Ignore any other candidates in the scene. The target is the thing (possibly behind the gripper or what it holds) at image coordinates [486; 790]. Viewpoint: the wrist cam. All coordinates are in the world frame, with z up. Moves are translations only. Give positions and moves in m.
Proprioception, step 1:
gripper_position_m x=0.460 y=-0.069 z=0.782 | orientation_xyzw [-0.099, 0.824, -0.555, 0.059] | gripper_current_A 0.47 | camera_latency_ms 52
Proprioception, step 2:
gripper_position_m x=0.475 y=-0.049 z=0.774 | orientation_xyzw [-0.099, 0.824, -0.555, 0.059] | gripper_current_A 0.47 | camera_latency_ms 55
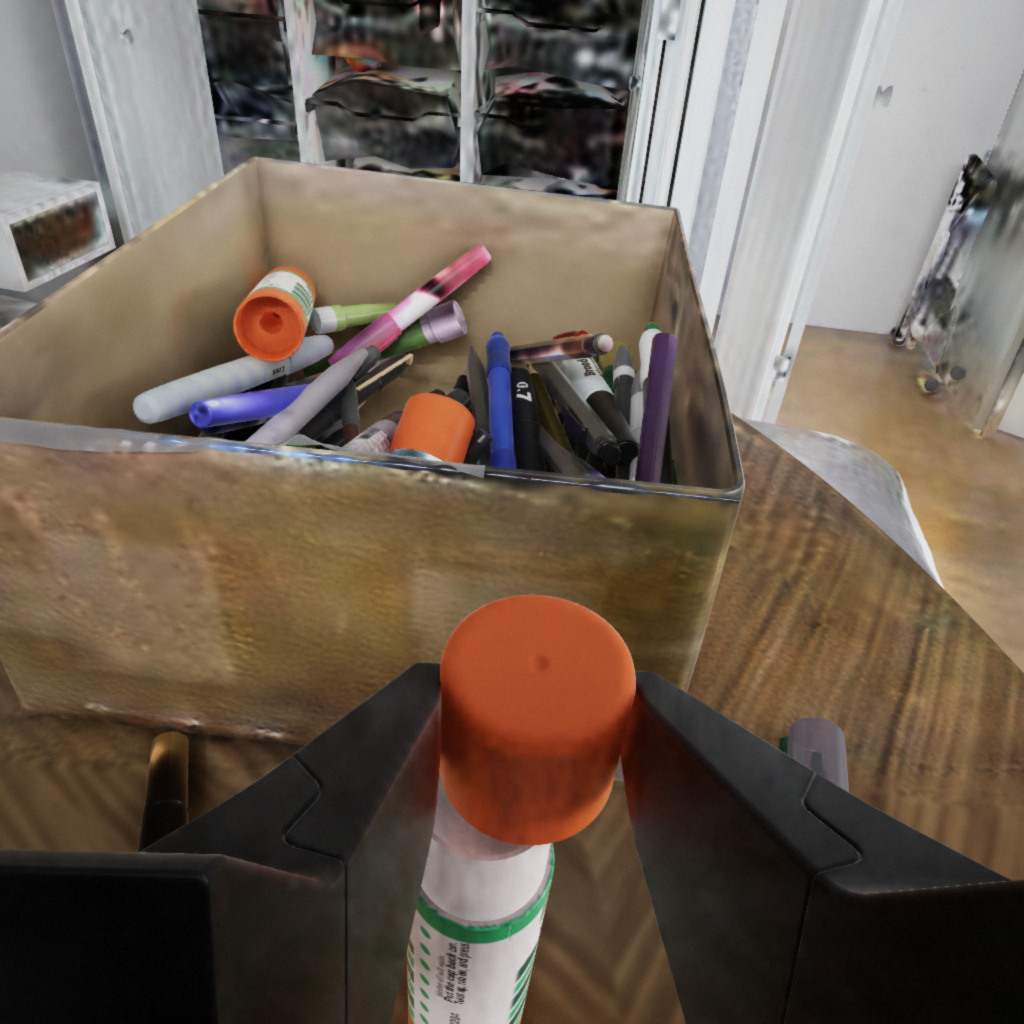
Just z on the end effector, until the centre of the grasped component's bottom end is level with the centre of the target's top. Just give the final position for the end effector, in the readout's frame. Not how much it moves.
x=0.475 y=-0.049 z=0.763
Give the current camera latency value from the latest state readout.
55 ms
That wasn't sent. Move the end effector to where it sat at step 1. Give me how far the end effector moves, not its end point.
x=-0.015 y=-0.020 z=0.008
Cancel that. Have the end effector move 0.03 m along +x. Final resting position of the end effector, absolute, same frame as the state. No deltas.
x=0.505 y=-0.049 z=0.774
